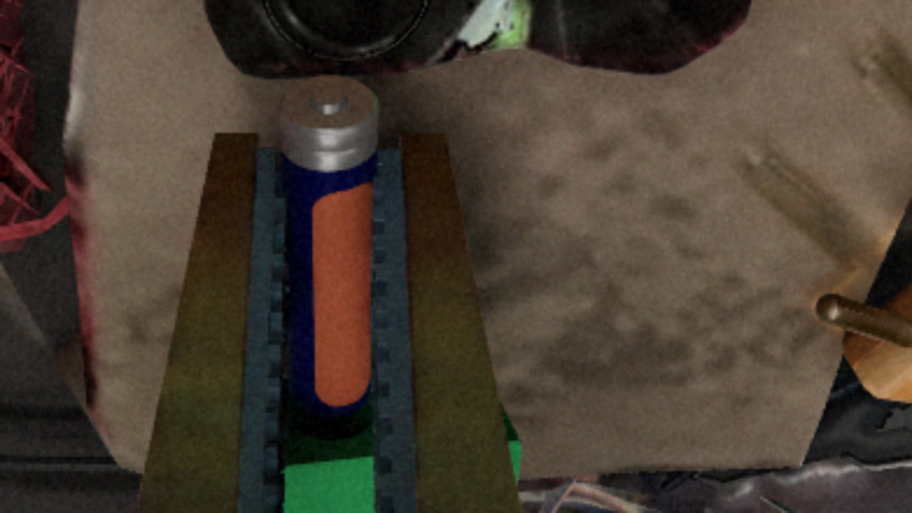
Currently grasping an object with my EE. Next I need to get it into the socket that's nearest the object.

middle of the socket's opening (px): (329, 410)
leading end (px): (330, 389)
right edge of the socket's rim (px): (376, 411)
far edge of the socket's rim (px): (330, 381)
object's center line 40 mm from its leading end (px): (328, 128)
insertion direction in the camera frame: [0.02, 0.83, 0.56]
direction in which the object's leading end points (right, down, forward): [0.06, 0.73, 0.68]
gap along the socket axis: 1.7 mm
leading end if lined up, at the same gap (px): (329, 399)
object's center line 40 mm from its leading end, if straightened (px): (338, 96)
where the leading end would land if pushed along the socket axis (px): (330, 399)

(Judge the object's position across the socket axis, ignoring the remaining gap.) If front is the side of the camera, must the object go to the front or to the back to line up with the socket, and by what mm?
To the front, 2.0 mm.

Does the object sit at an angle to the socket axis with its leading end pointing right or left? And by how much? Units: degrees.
right, 1.3°

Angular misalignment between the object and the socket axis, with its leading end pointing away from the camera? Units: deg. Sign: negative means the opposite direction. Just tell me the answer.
9.3
